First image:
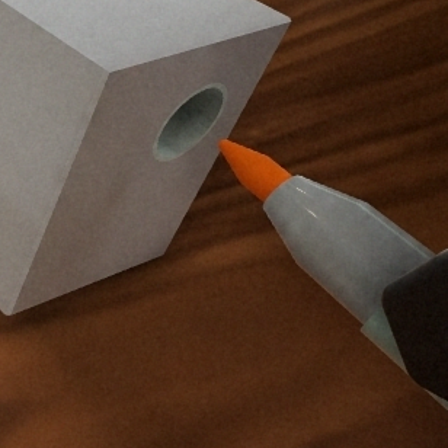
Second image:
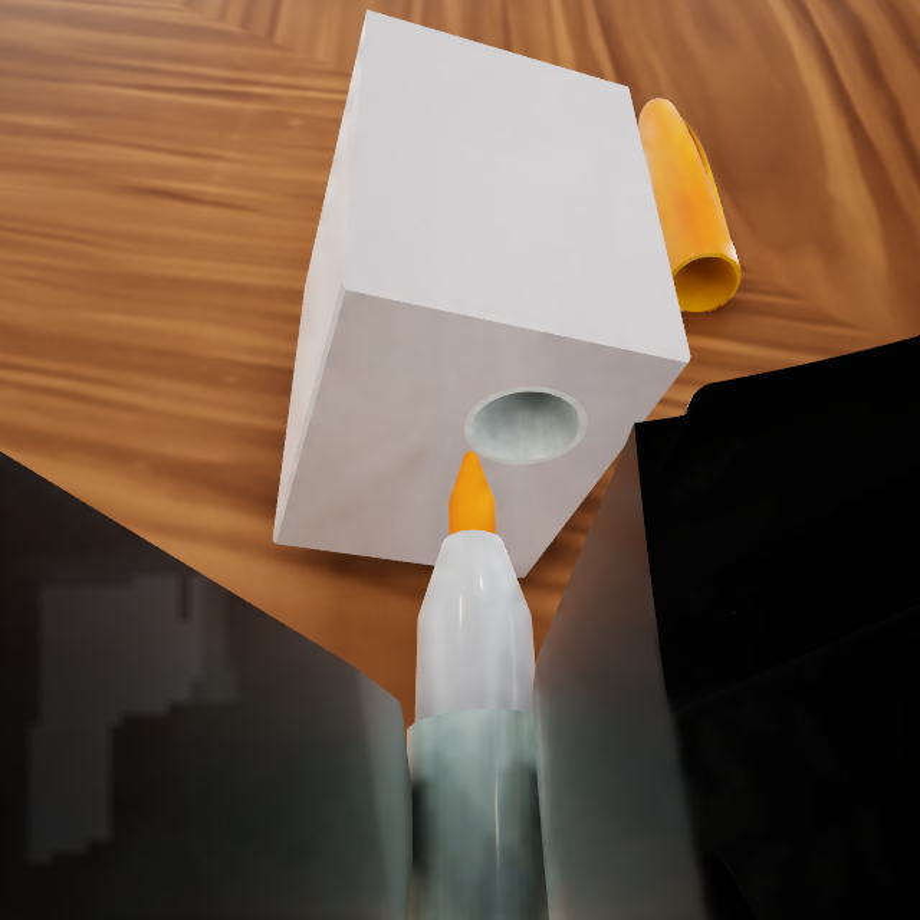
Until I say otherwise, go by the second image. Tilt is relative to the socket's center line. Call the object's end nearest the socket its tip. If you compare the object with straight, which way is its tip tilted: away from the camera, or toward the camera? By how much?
Toward the camera, 9 degrees
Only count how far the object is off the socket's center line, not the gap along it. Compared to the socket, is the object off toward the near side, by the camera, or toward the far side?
Toward the near side, 8.2 mm.
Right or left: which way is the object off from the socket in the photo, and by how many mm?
Left, 5.7 mm
